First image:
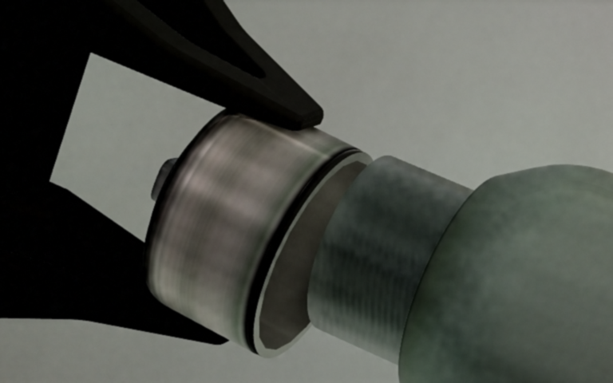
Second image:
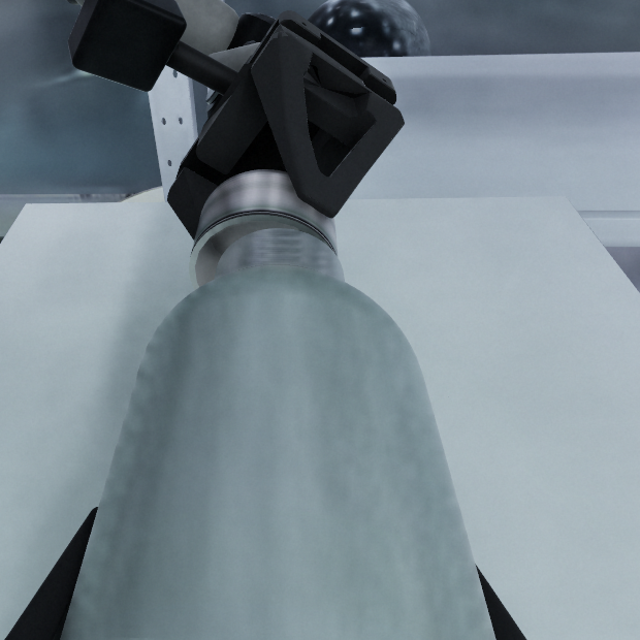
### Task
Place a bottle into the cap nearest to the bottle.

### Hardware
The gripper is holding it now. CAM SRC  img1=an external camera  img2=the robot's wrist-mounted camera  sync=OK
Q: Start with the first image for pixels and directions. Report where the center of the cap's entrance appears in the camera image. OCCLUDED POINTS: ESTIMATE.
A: (315, 255)

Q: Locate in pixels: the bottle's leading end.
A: (356, 242)

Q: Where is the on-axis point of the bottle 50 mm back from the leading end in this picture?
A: (556, 330)

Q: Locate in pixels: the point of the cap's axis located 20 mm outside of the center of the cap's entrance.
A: (392, 295)

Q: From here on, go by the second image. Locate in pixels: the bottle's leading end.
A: (278, 282)

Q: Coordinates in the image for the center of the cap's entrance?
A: (262, 275)

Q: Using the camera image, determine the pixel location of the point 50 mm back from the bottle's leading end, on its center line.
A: (277, 404)

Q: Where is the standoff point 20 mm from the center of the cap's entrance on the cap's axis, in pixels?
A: (259, 317)

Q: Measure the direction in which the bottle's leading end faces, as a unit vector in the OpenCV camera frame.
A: [0.10, -0.56, 0.82]

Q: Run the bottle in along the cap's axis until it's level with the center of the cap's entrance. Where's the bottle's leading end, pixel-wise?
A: (279, 268)

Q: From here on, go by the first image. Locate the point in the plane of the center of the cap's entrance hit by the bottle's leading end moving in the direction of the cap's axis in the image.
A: (329, 229)

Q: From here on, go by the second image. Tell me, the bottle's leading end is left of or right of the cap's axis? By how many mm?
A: right, 5.4 mm

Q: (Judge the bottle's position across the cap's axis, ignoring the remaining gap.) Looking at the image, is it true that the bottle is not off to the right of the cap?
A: No

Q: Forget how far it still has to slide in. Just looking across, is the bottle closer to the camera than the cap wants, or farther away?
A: closer

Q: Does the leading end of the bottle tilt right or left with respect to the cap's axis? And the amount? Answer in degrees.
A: left, 1 deg

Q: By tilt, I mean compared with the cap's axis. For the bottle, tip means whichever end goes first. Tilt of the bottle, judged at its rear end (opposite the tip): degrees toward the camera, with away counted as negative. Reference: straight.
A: 4°

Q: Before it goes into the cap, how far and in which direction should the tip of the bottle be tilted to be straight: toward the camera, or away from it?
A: 4° toward the camera
